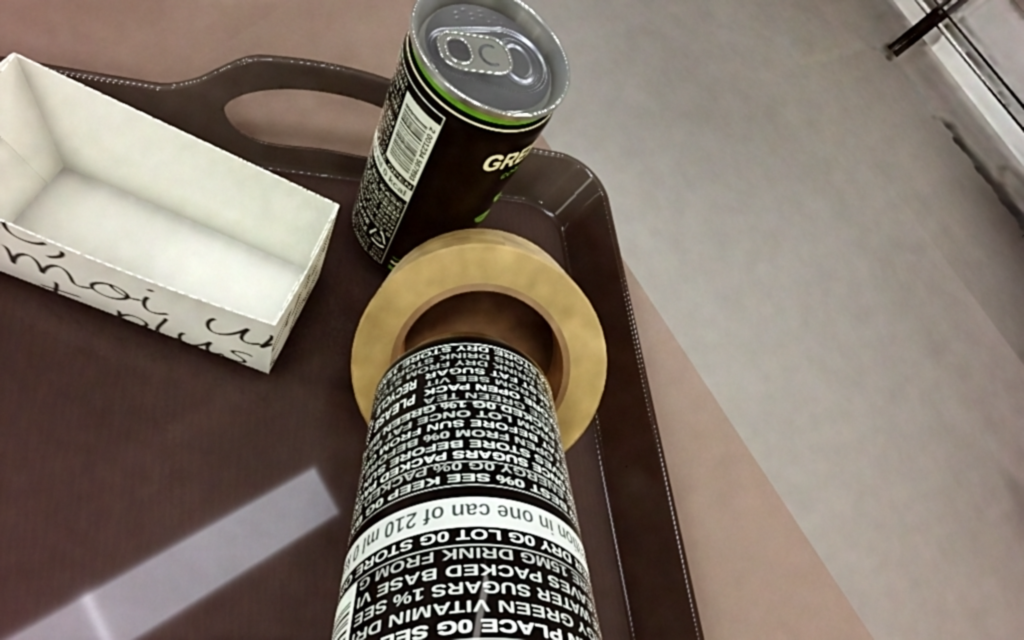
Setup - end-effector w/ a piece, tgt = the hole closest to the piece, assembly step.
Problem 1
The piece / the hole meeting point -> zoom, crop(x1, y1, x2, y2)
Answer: crop(220, 150, 710, 640)
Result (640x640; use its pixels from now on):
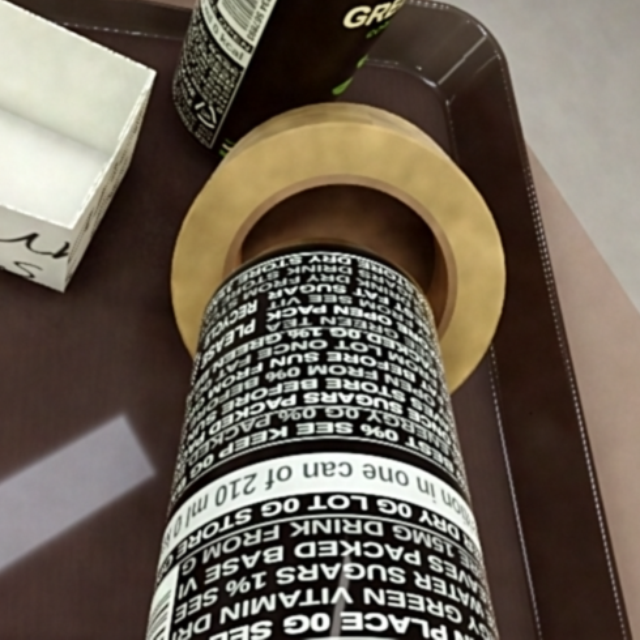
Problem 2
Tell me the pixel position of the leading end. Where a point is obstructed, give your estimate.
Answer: (318, 308)
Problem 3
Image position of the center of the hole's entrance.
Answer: (341, 289)
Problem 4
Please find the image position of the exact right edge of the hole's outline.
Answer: (448, 285)
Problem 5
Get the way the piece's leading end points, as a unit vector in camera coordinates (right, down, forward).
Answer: [-0.08, -0.57, 0.82]
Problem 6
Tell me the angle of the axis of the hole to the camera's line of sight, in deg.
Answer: 21
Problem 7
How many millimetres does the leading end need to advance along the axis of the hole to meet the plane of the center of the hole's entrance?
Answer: 10.2 mm
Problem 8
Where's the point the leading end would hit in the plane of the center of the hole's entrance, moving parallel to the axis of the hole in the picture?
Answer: (318, 293)
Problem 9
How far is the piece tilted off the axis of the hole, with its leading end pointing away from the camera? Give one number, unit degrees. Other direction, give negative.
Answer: -19
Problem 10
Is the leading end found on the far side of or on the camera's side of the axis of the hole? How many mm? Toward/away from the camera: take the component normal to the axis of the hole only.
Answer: 0.8 mm to the far side
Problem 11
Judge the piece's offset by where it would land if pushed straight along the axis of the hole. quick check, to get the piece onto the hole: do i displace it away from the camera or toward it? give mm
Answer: toward the camera, 0.8 mm
